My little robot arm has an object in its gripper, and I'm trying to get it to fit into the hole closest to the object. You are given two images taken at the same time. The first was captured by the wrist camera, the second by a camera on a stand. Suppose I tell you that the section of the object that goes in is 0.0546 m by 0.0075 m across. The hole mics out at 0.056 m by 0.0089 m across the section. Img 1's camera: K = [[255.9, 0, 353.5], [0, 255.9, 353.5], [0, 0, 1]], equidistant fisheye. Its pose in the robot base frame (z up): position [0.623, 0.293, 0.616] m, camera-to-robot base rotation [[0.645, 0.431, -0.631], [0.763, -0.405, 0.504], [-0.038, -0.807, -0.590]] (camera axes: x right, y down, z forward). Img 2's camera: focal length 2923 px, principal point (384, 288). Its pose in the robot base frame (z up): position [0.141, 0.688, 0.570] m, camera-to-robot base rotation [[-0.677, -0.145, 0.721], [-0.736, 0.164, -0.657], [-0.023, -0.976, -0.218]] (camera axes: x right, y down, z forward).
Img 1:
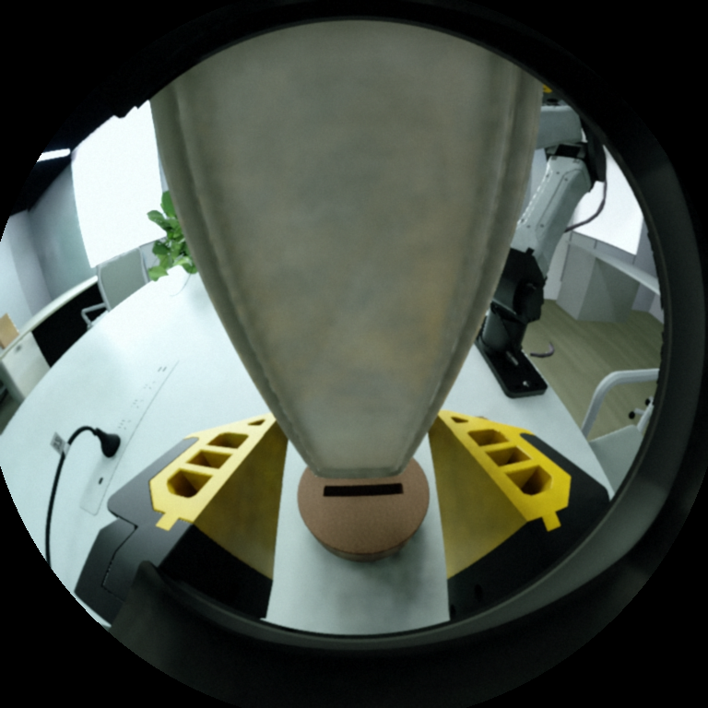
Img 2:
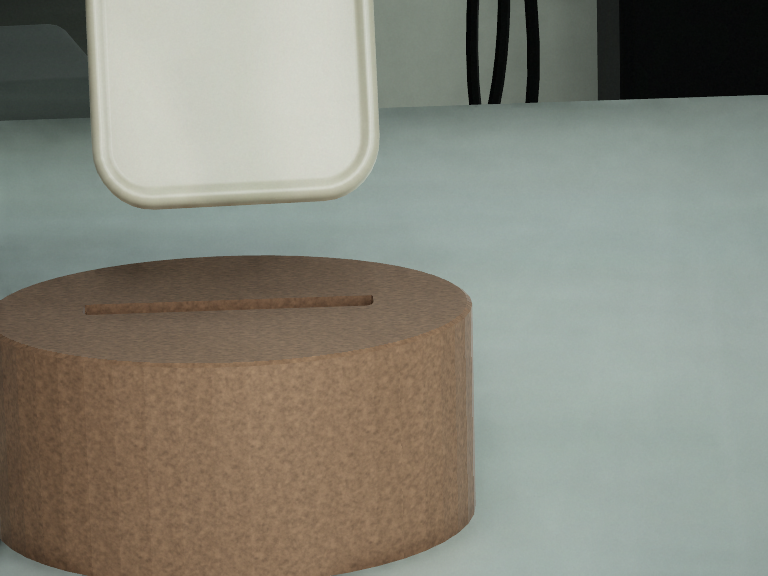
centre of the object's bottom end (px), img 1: (358, 473)
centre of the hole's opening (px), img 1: (363, 490)
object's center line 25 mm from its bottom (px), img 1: (358, 463)
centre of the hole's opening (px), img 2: (228, 305)
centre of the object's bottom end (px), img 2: (238, 205)
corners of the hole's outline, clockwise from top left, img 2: (84, 304), (372, 295), (374, 305), (82, 315)
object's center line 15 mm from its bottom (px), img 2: (234, 126)
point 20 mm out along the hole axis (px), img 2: (224, 203)
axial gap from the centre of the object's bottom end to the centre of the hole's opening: 20.2 mm
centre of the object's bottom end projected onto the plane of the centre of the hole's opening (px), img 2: (241, 309)
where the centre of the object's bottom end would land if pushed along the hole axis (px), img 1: (359, 485)
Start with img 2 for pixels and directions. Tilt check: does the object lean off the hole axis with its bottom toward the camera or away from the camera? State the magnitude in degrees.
14° toward
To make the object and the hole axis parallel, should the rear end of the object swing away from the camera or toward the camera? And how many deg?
14° toward
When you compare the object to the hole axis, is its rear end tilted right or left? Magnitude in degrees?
1° left
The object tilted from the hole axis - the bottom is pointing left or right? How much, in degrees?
1° right
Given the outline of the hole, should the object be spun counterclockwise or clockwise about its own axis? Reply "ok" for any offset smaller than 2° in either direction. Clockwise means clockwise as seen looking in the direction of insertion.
ok
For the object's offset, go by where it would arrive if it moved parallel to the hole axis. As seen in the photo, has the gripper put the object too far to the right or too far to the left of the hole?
It has put it too far to the right.
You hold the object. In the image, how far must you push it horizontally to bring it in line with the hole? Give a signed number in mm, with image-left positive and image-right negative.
+2.5 mm
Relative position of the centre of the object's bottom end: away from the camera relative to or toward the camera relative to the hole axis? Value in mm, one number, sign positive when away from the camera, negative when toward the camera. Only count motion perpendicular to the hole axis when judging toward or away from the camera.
-3.9
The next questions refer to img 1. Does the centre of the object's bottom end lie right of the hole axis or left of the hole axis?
left
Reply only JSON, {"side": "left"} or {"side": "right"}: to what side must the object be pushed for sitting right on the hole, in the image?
{"side": "right"}
